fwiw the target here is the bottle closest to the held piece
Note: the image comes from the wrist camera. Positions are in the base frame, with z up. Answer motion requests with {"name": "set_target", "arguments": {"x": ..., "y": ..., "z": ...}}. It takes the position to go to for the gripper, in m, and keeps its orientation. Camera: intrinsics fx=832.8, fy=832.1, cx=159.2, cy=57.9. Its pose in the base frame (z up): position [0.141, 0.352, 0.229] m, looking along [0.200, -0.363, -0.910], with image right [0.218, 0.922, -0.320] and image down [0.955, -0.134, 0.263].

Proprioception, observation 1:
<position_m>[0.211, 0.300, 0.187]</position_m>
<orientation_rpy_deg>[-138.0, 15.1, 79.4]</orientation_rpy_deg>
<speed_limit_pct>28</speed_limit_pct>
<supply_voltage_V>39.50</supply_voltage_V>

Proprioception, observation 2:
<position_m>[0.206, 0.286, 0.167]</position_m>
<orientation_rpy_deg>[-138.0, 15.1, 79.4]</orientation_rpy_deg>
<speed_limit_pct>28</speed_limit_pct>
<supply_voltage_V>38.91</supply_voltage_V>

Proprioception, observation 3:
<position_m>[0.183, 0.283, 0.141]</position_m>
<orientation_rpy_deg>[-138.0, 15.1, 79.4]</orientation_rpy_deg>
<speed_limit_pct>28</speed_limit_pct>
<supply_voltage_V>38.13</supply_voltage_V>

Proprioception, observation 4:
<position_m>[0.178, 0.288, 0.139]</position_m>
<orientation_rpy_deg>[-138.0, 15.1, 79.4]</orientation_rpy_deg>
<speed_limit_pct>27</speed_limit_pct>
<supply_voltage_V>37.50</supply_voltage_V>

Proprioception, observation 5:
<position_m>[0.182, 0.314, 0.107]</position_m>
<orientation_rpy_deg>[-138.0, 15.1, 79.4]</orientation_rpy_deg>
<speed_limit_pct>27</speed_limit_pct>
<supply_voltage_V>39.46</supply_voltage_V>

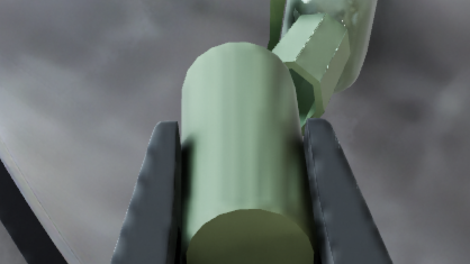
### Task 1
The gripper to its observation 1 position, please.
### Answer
{"name": "set_target", "arguments": {"x": 0.211, "y": 0.300, "z": 0.187}}
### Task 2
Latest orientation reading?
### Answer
[-138.0, 15.1, 79.4]
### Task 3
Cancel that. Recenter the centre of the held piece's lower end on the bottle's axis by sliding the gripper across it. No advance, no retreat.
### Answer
{"name": "set_target", "arguments": {"x": 0.187, "y": 0.320, "z": 0.107}}
